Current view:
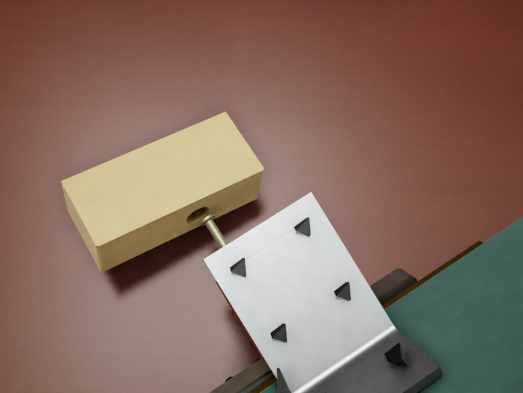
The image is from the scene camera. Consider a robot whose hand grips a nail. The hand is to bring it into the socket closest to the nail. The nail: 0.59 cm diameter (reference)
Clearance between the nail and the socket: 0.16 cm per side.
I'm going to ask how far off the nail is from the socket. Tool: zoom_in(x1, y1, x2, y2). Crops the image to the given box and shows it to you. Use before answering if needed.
zoom_in(160, 180, 260, 280)
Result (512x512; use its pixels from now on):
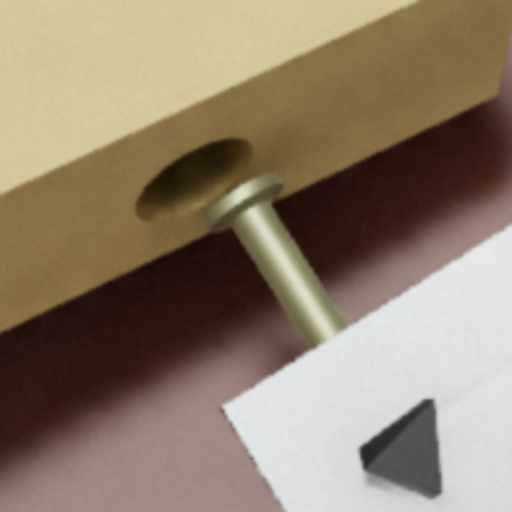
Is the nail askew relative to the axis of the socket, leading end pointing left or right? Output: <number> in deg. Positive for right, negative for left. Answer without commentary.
-1
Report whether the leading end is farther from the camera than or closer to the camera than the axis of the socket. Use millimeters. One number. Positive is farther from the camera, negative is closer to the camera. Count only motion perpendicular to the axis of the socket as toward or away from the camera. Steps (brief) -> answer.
Leading end at (239, 197), socket at (194, 180)
Gap along the axis ≈ 2.0 mm
Pushed straight in, it lands at (225, 174)
Its miss has a component of 11.0 px farther from the camera
Scale that way ≈ 5.79 px/mm
Offset = 11.0 / 5.79 = 1.9 mm
Final answer: 1.9
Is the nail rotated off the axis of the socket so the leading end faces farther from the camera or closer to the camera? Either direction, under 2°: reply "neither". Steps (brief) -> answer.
If it were straight, the nail would be seen about 67° from end-on
It's seen about 79° from end-on
Its back end leans 79 - 67 = 12° farther from the camera, so its leading end points closer to the camera
Final answer: closer
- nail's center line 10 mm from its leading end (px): (318, 320)
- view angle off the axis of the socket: 67°
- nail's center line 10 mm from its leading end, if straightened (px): (312, 315)
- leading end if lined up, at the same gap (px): (208, 203)
